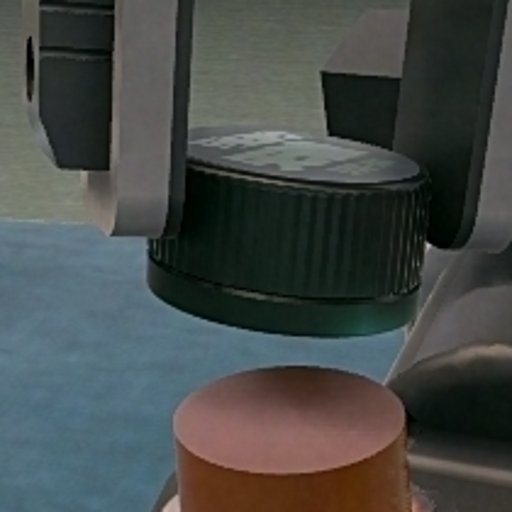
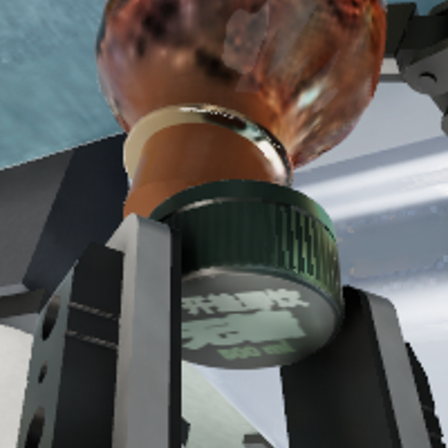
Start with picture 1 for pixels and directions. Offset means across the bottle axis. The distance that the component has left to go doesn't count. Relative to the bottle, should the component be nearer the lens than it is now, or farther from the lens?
Nearer
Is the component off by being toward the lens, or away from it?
Away from the lens, 13.5 mm.
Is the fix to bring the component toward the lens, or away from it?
Toward the lens, 13.5 mm.
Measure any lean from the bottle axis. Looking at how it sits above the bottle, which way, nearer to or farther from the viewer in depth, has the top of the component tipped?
Away from the viewer
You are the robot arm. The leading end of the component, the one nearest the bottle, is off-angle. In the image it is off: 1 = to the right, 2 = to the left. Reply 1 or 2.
2
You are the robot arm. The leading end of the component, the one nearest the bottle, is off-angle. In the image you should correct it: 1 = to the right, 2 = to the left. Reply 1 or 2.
1
